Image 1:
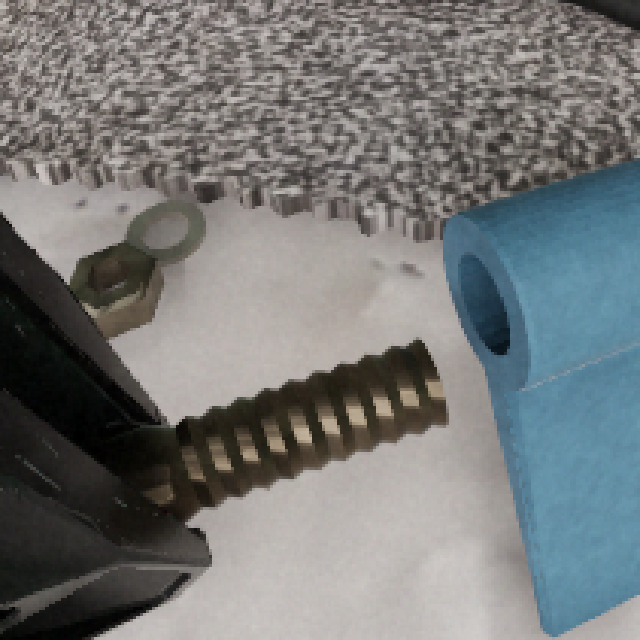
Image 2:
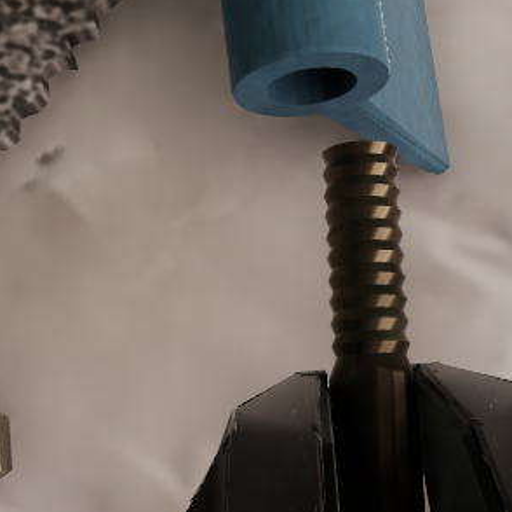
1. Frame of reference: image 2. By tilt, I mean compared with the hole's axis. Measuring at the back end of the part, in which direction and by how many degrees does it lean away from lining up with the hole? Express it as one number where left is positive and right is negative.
+4°
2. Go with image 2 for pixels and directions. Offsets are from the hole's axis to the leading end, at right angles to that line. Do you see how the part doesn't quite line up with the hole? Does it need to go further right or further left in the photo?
It needs to go further left.
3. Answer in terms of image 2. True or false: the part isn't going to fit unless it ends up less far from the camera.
True
